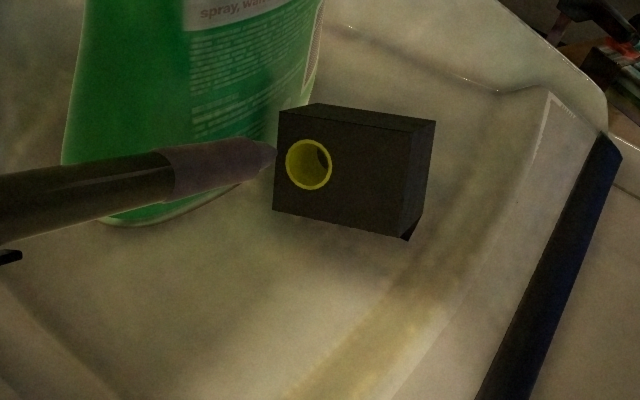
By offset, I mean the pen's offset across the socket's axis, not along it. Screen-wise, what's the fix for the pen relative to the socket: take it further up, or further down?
Take it further down on the screen.

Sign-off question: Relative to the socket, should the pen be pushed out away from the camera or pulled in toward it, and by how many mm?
In toward the camera, 1 mm

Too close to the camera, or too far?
Too far.

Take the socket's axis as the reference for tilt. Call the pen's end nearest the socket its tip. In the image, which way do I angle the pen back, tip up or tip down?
Tip up

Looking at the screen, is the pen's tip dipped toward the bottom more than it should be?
Yes

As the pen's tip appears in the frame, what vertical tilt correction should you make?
Tip tilted up
